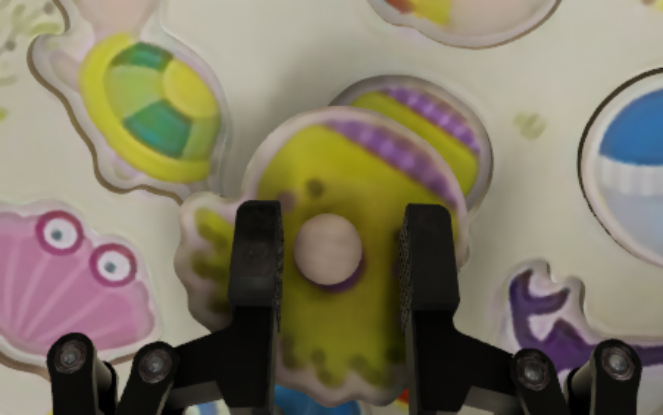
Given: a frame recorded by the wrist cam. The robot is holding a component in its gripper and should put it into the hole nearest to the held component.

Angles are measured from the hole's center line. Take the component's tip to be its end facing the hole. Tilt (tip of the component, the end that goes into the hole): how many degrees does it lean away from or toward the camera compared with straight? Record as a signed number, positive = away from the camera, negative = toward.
21°

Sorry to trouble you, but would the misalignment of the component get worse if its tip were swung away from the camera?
Yes

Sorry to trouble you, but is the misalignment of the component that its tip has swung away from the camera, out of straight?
Yes

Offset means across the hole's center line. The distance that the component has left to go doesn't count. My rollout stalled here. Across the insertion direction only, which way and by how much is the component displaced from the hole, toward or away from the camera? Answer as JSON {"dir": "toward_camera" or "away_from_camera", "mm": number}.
{"dir": "toward_camera", "mm": 3.9}

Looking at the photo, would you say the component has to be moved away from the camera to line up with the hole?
Yes

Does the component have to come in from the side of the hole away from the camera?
No

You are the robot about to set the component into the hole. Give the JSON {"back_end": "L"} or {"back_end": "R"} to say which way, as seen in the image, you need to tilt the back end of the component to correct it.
{"back_end": "L"}

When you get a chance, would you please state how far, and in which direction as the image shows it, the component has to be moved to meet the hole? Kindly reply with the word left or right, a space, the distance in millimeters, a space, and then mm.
right 13.7 mm
